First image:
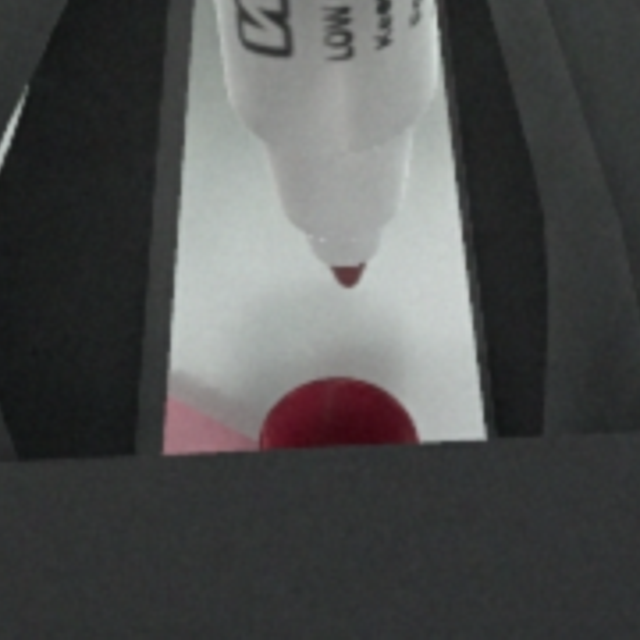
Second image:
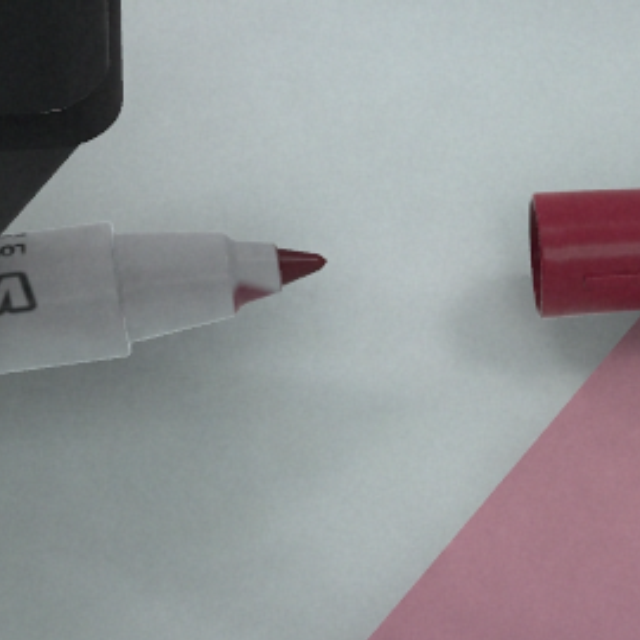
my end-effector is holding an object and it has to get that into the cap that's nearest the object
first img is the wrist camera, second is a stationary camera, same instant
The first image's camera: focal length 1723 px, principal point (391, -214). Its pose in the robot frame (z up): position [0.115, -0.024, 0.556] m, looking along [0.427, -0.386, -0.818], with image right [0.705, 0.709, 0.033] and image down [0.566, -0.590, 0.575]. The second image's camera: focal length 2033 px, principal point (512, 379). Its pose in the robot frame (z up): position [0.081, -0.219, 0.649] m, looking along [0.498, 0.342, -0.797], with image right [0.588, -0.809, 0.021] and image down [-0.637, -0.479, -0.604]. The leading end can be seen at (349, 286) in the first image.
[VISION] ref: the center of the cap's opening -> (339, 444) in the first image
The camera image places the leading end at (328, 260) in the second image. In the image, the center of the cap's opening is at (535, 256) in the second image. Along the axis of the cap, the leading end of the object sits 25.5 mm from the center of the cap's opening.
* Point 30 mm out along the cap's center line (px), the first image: (356, 232)
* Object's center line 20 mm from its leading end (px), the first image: (336, 125)
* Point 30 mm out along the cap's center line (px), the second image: (291, 271)
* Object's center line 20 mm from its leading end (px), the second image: (163, 282)
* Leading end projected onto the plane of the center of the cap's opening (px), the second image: (536, 247)
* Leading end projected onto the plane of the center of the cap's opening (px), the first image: (335, 463)
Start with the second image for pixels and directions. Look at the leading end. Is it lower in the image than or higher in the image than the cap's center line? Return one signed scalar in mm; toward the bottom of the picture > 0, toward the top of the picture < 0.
-1.0
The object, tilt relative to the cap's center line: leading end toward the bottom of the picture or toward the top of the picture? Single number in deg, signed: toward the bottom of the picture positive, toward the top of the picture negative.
-4
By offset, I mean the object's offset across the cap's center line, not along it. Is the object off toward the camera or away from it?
toward
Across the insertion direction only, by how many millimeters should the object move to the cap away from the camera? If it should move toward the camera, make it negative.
+1.8 mm
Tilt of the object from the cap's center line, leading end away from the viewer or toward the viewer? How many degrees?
5 degrees away
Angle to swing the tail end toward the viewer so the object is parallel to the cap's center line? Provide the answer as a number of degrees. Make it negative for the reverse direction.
-5
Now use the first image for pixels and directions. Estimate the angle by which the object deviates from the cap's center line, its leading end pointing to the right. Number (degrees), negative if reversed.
6
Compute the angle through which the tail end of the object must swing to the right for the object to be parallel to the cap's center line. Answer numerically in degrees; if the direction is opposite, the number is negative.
6
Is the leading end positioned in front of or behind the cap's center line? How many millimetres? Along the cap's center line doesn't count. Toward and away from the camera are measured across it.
2.0 mm in front
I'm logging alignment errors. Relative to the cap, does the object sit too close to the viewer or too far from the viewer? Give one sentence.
It sits too close to the viewer.
